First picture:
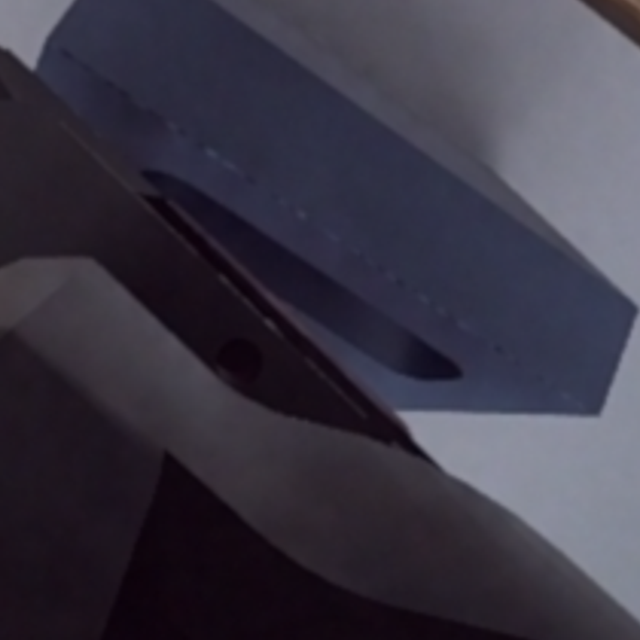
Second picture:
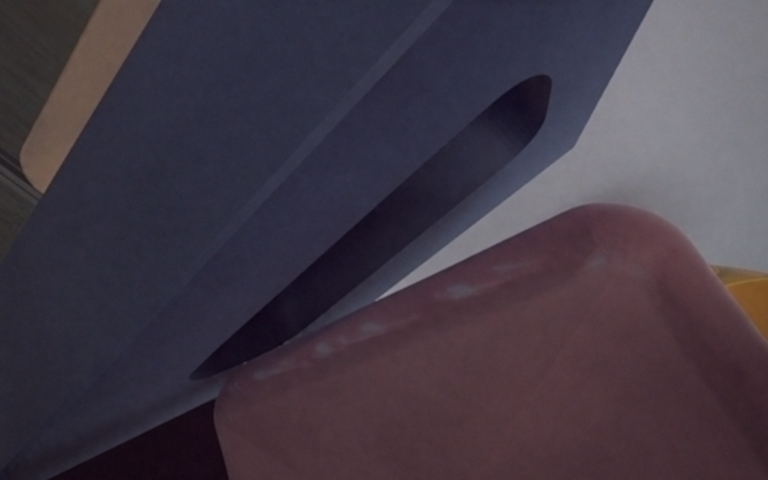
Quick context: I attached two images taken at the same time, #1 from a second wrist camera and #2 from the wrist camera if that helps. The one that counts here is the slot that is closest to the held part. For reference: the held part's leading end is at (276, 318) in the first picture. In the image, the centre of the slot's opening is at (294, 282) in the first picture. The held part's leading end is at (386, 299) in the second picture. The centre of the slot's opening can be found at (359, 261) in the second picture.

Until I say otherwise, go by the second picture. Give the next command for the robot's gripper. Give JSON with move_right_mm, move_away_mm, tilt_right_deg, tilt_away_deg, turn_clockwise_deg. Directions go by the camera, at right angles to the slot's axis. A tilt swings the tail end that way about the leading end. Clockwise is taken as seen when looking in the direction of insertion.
{"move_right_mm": -0.2, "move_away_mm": 0.2, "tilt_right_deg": 12, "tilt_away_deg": 0, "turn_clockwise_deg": 2}
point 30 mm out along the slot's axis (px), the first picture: (224, 412)
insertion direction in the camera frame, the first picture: [0.47, -0.80, 0.36]
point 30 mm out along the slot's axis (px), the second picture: (460, 414)
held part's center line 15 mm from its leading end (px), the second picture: (420, 385)
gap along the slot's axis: 8 mm
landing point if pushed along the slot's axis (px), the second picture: (360, 260)
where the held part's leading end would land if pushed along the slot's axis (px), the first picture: (295, 282)
